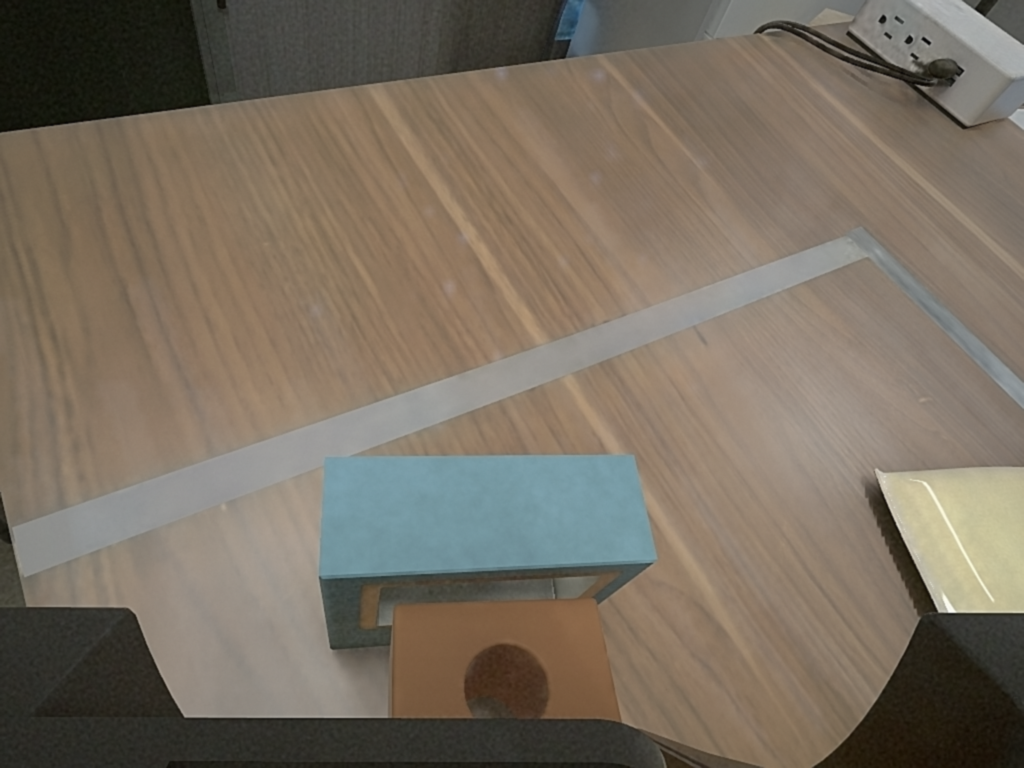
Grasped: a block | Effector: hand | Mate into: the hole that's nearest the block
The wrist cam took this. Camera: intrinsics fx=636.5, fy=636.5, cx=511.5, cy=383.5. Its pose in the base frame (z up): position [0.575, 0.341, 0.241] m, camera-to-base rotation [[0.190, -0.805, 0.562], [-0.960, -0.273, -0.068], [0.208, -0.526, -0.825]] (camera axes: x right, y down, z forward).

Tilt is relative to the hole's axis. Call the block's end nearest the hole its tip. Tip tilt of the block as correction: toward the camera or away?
As correction, the tip should be tilted 11.6° toward the camera.

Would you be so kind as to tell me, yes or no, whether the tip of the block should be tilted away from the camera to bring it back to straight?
No

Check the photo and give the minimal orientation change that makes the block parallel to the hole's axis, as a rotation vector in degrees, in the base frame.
[3, -11, 2]

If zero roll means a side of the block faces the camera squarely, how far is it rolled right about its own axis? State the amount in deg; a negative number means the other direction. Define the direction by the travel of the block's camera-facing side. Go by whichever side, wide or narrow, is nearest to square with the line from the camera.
10.0

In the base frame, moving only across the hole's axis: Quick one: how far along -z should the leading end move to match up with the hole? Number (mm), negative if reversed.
-0.4

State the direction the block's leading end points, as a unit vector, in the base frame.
[0.95, 0.26, -0.20]

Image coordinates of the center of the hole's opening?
(482, 602)

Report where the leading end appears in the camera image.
(487, 631)

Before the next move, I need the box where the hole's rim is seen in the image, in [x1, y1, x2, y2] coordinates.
[375, 575, 603, 626]

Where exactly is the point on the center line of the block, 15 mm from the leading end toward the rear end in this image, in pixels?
(492, 687)

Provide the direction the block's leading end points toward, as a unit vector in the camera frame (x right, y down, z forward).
[-0.11, -0.73, 0.68]

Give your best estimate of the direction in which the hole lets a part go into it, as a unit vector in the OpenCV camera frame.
[-0.11, -0.85, 0.52]

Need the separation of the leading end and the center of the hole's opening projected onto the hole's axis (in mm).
7.7

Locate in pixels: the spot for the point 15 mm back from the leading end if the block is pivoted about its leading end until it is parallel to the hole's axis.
(492, 690)

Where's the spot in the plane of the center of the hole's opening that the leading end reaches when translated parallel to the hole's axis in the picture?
(485, 602)
